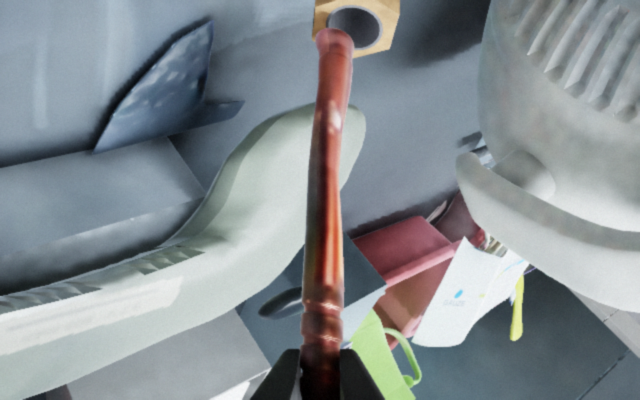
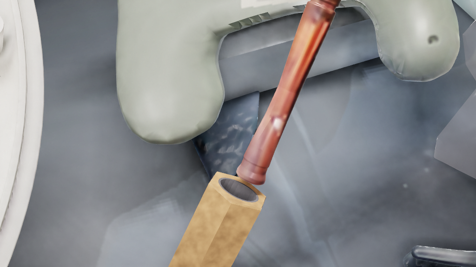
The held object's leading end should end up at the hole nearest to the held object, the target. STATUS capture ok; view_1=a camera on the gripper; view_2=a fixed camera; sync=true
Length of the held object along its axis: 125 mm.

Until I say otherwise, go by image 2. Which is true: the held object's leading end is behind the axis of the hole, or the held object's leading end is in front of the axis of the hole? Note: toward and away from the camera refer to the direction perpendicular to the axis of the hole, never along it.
Behind
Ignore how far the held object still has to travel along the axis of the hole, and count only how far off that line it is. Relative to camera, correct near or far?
Near
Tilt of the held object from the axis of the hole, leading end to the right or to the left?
Right
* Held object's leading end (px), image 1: (334, 38)
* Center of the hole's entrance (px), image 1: (353, 28)
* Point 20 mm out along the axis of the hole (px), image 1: (349, 91)
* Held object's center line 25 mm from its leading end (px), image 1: (330, 123)
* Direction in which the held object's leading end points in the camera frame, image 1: [0.05, -0.93, 0.37]
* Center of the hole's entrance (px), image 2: (238, 189)
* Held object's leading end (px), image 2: (249, 180)
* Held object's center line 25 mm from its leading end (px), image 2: (273, 121)
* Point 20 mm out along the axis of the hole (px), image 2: (261, 144)
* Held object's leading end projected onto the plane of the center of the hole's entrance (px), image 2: (245, 187)
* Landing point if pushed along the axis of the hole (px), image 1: (335, 28)
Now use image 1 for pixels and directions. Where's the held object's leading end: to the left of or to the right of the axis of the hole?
Left
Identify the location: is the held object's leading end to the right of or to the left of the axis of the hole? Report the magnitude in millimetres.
4.8 mm left
